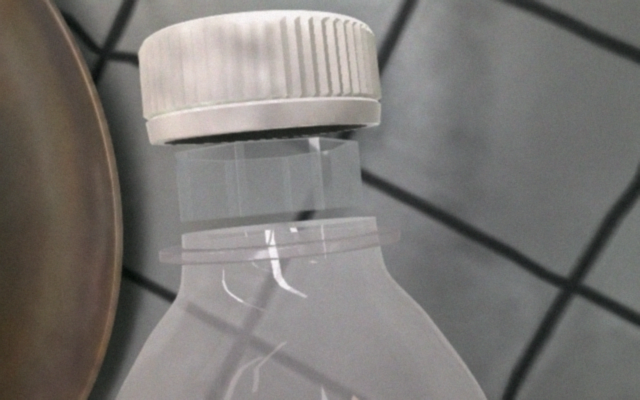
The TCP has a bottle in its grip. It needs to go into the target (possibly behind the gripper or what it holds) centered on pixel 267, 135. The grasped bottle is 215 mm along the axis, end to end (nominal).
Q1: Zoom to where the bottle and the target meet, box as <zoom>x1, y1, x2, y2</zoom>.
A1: <zoom>60, 20, 440, 400</zoom>
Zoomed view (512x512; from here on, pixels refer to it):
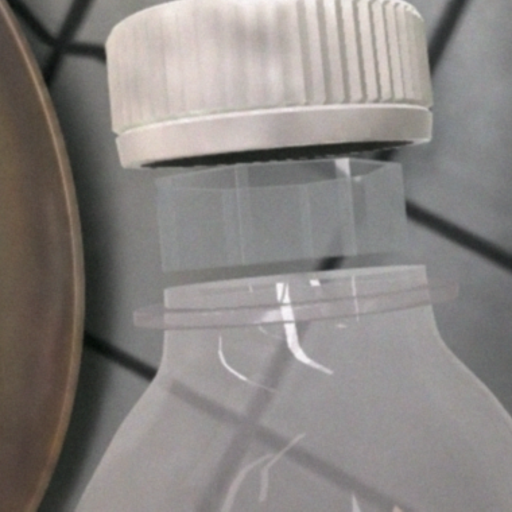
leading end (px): (276, 176)
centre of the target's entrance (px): (279, 155)
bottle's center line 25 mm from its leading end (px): (298, 431)
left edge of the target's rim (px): (141, 167)
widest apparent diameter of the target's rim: 274 px
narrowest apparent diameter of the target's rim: 12 px
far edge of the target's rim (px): (279, 160)
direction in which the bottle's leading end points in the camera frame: [-0.09, -1.00, 0.01]
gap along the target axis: 2 mm
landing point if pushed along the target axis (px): (274, 156)
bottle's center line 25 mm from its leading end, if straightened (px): (301, 424)
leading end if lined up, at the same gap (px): (281, 175)
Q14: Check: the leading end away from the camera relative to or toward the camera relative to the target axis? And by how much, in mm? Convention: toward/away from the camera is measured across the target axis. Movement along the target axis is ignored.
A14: Hard to tell from this view: somewhere between 1 mm toward and 12 mm away. A closer look or another angle would help.
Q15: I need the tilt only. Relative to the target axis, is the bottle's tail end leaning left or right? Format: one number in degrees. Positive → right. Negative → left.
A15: -0.7
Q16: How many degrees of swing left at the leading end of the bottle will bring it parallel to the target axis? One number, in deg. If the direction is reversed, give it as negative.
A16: +0.7
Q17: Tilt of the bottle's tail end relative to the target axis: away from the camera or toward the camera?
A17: toward
